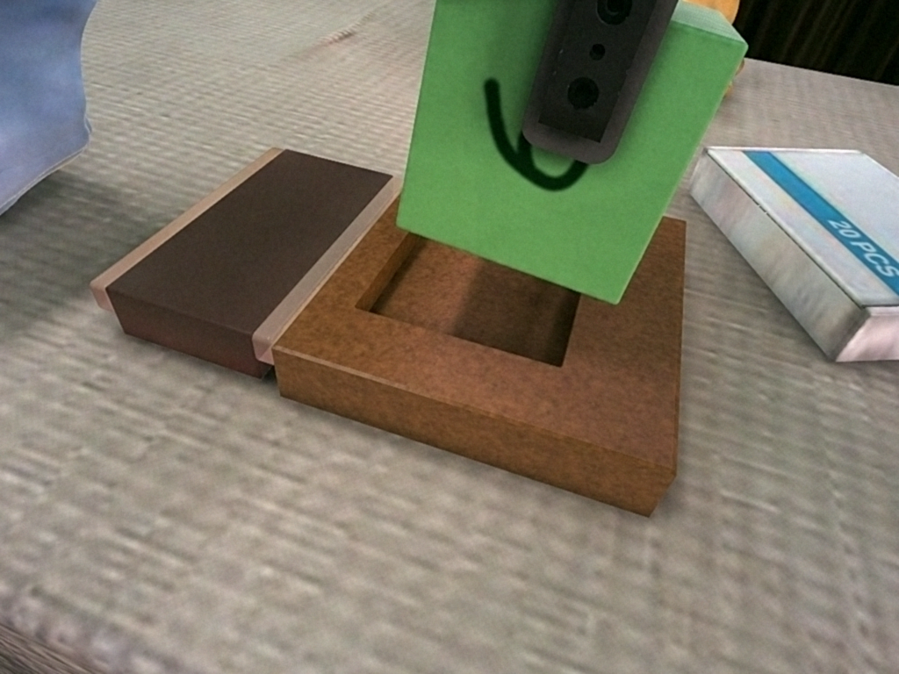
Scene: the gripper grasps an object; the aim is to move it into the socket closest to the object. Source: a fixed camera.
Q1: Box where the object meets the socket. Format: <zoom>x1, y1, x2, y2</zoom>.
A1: <zoom>250, 30, 740, 520</zoom>
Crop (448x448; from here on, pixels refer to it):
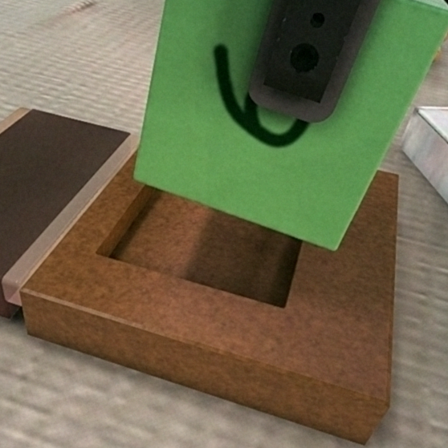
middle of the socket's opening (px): (214, 223)
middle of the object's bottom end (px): (251, 173)
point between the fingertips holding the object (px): (303, 71)
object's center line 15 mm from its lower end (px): (265, 134)
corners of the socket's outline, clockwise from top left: (162, 161), (313, 199), (285, 309), (94, 253)
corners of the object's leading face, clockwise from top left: (191, 116), (345, 168), (335, 253), (131, 180)
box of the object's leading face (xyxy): [131, 116, 345, 253]
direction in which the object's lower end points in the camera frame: [-0.22, 0.76, 0.62]
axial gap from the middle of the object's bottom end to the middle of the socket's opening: 26.0 mm
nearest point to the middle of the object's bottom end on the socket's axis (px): (223, 166)
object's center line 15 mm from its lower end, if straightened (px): (259, 134)
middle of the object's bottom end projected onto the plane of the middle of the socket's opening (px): (239, 231)
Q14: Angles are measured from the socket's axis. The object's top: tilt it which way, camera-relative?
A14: Toward the camera.
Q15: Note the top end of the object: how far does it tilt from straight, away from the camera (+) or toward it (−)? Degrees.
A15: 5.7°
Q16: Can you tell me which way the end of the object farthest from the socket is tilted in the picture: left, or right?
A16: Right
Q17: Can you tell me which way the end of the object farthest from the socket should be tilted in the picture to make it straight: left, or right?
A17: Left
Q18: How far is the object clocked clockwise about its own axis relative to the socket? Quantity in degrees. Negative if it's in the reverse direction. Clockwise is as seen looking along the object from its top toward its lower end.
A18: -0.4
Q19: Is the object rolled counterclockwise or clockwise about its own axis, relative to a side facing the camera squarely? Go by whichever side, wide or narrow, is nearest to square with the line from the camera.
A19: clockwise
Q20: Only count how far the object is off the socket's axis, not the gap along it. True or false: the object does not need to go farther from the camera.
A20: False
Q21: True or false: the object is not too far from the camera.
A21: True
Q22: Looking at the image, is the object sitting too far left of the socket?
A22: No
